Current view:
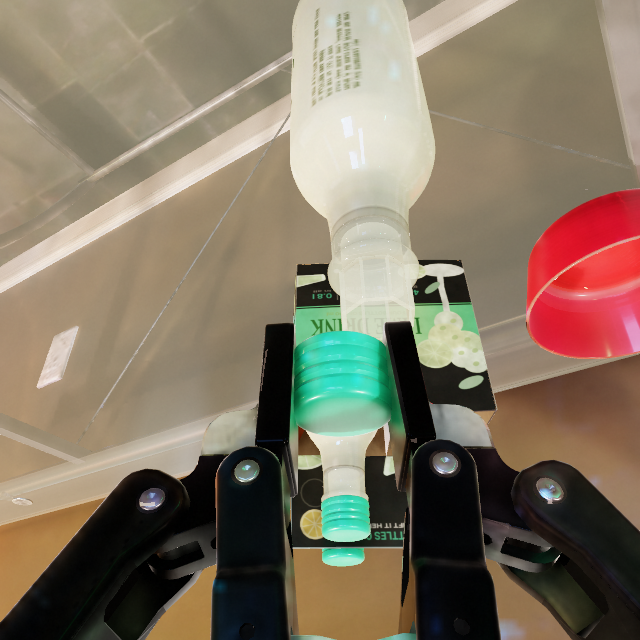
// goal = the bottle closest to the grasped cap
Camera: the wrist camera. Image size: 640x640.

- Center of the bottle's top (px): (377, 320)
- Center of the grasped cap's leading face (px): (340, 356)
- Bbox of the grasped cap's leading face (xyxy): [290, 328, 389, 380]
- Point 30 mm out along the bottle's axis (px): (387, 425)
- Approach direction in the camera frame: [-0.01, -0.80, 0.60]
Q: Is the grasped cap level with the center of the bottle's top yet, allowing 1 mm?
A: No
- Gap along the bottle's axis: 8 mm
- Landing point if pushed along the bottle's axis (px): (339, 331)
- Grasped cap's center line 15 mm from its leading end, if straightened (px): (342, 408)
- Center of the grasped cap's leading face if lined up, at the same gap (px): (380, 345)
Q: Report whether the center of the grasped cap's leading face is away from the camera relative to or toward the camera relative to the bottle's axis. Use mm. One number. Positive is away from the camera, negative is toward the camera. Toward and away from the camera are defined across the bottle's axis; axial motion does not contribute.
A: 4
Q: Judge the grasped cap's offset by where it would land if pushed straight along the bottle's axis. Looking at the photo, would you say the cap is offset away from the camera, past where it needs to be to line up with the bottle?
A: Yes
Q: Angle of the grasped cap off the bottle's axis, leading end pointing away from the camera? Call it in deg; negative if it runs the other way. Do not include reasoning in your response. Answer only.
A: -1
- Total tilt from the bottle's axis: 1°
